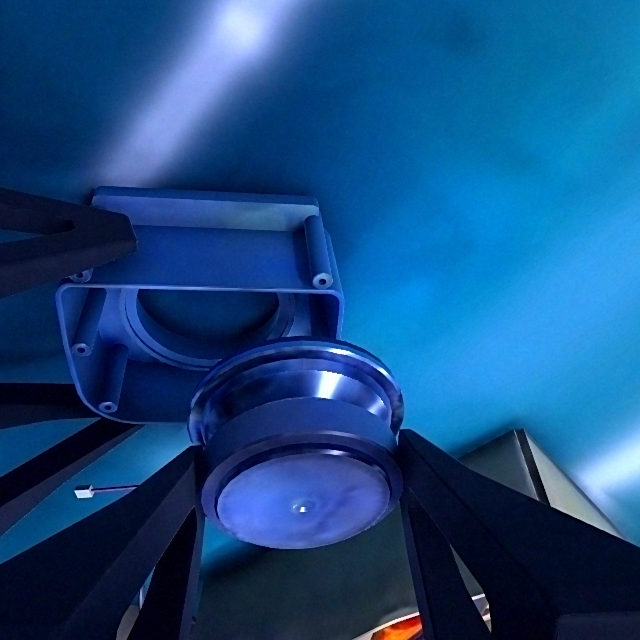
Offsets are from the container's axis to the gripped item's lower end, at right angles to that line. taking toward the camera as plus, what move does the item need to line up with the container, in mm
-16 mm
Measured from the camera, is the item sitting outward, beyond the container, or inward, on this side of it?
Inward
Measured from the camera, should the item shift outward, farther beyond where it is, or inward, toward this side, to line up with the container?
Outward
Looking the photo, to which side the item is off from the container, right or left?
Right
